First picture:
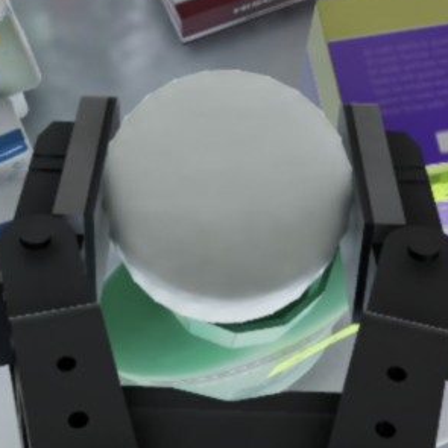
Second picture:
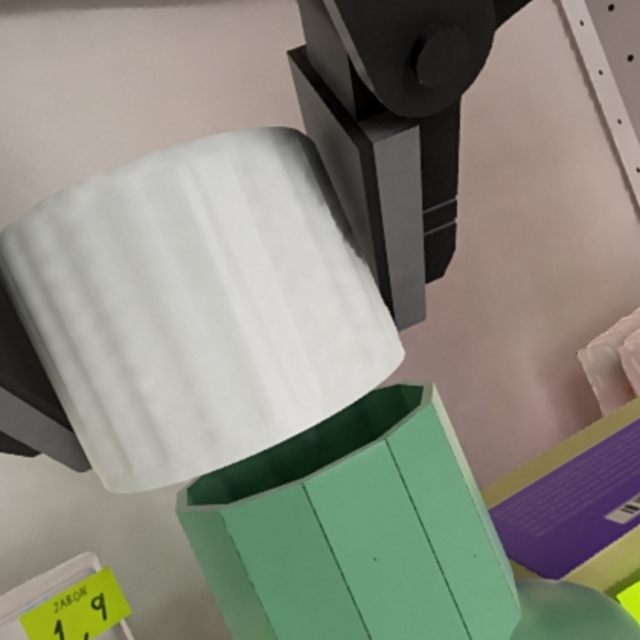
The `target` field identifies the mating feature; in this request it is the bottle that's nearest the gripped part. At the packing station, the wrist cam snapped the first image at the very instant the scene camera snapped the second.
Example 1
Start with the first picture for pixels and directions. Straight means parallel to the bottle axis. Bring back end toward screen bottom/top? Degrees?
Toward screen top, 4°
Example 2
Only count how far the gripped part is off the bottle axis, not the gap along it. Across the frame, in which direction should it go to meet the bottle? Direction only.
right
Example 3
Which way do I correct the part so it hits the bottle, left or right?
right
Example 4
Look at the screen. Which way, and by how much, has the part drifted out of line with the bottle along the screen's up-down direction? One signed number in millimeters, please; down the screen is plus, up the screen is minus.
-3 mm
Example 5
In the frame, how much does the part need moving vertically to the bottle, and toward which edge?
3 mm, toward the bottom edge
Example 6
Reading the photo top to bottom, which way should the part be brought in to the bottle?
Toward the bottom
